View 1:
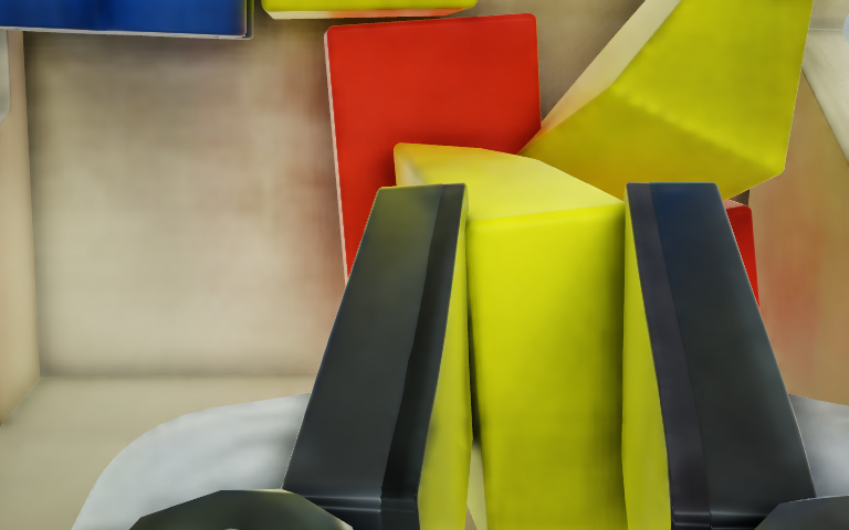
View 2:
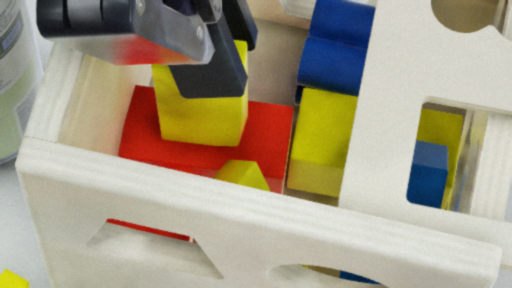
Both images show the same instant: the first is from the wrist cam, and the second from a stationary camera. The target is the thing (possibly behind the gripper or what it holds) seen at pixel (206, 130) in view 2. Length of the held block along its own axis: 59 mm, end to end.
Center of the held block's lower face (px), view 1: [451, 244]
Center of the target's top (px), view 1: [447, 236]
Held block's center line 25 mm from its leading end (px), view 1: [485, 286]
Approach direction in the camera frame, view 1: [-0.11, -0.20, 0.97]
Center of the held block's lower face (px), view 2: [204, 127]
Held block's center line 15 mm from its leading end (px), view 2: [203, 110]
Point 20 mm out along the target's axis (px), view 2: [206, 106]
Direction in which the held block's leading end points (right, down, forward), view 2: [-0.01, 0.38, 0.92]
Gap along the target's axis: 2.6 mm
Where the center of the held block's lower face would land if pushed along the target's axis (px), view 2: [204, 130]
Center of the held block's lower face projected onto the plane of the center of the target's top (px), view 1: [448, 240]
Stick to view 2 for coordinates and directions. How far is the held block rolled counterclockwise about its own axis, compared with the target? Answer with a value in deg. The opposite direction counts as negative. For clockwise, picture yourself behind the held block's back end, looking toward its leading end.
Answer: 1.0
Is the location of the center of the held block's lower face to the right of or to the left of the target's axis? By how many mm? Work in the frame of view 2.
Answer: 0.6 mm left
